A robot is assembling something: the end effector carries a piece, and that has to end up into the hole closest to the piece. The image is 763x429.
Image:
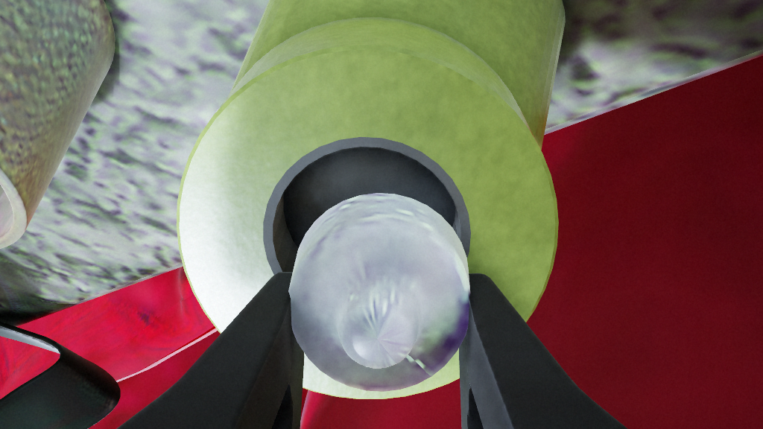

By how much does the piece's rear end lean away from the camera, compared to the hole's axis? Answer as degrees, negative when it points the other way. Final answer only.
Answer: -5

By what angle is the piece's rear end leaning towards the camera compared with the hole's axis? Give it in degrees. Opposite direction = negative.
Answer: 5

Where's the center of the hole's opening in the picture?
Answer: (366, 237)

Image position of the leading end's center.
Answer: (381, 273)

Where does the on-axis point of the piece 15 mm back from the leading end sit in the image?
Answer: (378, 317)

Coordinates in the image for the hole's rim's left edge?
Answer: (272, 230)

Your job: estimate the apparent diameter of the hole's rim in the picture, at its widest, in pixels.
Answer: 188

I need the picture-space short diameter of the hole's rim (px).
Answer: 173

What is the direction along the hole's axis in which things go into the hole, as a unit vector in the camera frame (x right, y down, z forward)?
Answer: [0.02, -0.36, 0.93]

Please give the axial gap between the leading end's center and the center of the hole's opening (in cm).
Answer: 1.2

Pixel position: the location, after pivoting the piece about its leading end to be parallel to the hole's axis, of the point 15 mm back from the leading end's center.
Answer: (378, 327)

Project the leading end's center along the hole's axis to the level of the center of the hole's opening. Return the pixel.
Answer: (383, 238)
